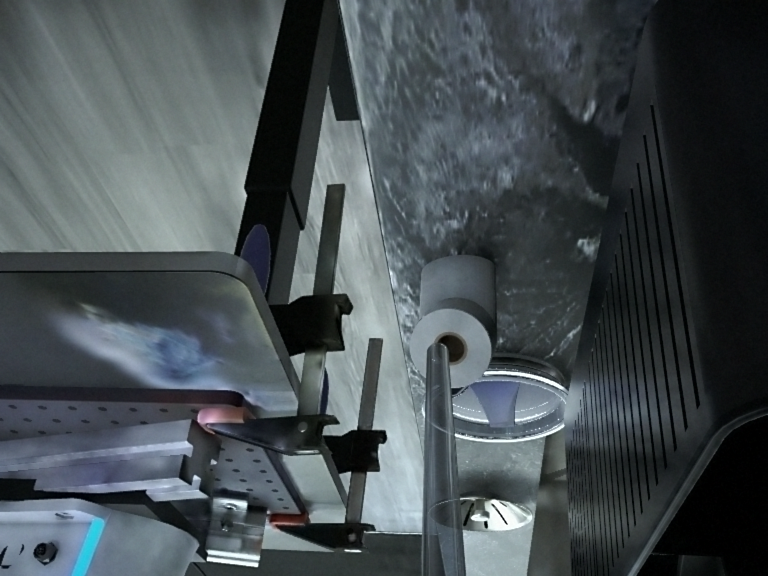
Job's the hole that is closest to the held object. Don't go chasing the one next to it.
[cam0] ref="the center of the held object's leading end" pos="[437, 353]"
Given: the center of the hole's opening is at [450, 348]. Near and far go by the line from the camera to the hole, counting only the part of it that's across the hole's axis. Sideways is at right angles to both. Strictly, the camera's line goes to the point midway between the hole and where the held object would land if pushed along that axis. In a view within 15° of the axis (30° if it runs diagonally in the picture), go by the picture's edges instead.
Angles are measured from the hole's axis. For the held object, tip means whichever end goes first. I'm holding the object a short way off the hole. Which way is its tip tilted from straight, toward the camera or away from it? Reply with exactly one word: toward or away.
away
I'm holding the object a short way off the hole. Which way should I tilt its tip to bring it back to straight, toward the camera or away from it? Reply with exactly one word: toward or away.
toward
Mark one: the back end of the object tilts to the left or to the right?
right
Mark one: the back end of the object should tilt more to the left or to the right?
left
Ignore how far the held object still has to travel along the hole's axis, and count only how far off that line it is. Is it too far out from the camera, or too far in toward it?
Too far out from the camera, 2.2 mm.
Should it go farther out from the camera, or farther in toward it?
Farther in toward the camera, 2.2 mm.
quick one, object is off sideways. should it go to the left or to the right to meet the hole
to the right
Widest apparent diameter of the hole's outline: 29 px
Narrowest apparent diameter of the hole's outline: 27 px
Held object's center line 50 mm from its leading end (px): [438, 389]
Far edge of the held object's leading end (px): [432, 362]
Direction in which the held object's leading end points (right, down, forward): [0.06, -0.18, 0.98]
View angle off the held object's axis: 15°
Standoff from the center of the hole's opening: 6.9 mm
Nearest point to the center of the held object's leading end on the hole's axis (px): [447, 353]
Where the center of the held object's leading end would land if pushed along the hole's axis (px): [440, 348]
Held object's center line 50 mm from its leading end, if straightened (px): [412, 394]
